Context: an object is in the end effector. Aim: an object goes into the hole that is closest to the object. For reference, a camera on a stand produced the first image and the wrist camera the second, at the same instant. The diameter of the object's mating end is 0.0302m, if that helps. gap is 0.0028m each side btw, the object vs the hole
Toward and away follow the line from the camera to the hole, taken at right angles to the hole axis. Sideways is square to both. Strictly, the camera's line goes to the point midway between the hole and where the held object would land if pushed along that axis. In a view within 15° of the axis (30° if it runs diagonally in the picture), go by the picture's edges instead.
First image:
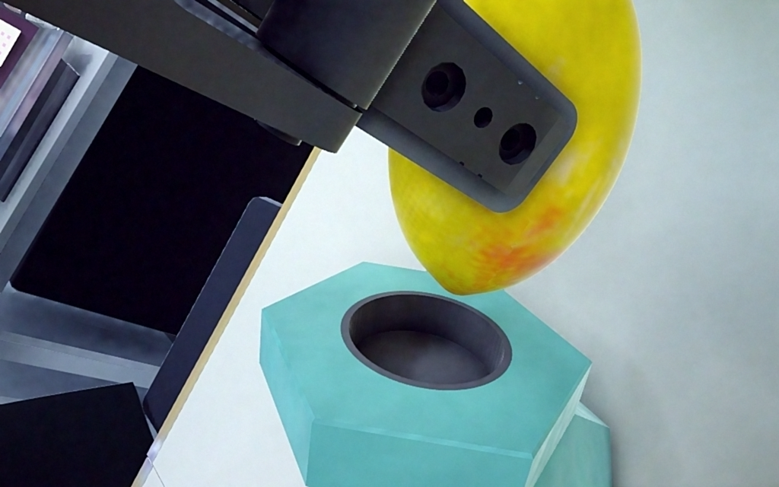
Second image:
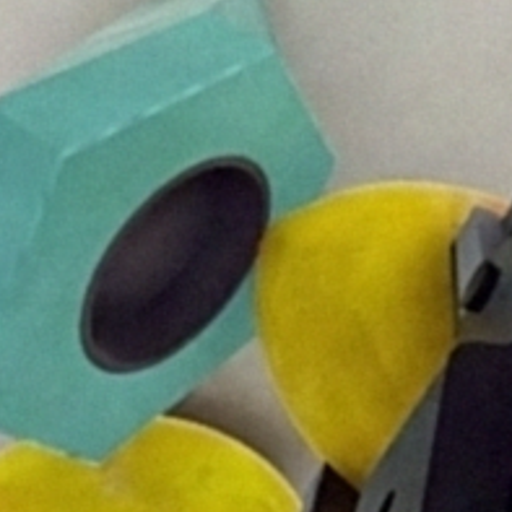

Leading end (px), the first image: (454, 292)
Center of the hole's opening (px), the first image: (426, 333)
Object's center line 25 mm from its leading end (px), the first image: (484, 198)
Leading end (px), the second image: (268, 231)
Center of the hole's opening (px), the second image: (185, 264)
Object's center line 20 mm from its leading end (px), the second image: (362, 294)
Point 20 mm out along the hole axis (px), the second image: (276, 330)
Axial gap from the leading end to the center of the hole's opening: 4.9 mm
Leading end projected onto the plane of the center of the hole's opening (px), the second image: (247, 217)
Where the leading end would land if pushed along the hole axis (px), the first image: (450, 309)

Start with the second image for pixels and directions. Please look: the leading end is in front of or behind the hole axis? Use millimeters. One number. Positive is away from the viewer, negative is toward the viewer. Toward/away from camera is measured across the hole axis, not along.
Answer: 7.3

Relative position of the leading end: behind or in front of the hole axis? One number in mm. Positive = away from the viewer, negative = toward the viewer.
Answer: 7.3

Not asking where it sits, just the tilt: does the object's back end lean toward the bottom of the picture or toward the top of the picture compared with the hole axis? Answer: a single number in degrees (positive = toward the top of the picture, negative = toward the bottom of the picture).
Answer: 0

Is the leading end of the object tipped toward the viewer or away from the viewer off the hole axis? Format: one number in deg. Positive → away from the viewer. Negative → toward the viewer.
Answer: -6

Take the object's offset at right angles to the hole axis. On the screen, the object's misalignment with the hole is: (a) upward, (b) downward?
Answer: (a) upward

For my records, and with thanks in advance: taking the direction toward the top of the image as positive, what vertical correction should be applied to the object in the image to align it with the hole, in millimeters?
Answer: -11.9 mm

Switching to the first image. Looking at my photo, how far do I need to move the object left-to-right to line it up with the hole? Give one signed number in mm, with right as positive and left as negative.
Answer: -4.7 mm

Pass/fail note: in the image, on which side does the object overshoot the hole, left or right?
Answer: Right

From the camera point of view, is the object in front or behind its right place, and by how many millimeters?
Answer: Behind, 13.2 mm
